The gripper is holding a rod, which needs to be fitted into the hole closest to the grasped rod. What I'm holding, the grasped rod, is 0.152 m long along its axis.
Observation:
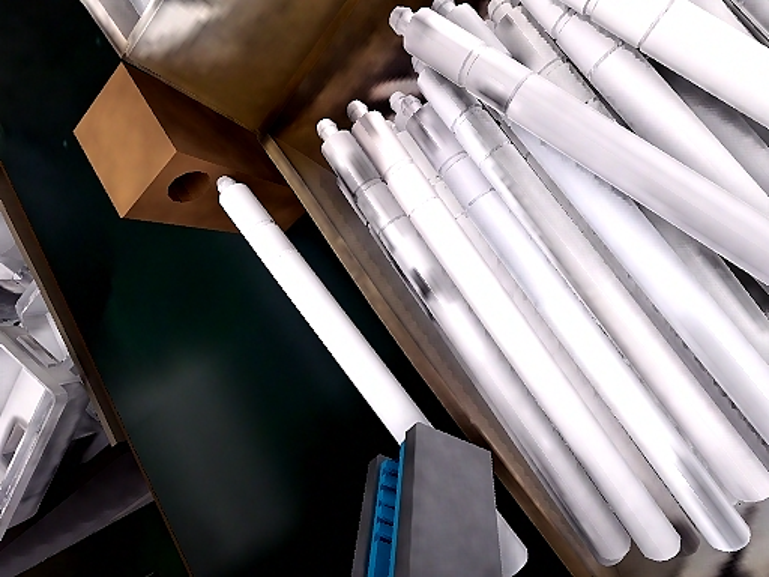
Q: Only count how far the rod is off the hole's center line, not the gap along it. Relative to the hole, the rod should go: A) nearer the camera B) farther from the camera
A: A

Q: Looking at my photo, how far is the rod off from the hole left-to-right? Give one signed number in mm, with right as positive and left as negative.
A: +11 mm

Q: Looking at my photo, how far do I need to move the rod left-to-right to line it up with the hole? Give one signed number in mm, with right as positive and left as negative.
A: -11 mm

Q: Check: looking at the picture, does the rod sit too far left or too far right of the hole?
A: Too far right

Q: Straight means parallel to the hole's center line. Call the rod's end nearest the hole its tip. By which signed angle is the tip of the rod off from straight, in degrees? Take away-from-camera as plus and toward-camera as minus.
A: +9°

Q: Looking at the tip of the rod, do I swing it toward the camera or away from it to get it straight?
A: Toward

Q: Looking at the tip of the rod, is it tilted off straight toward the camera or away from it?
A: Away
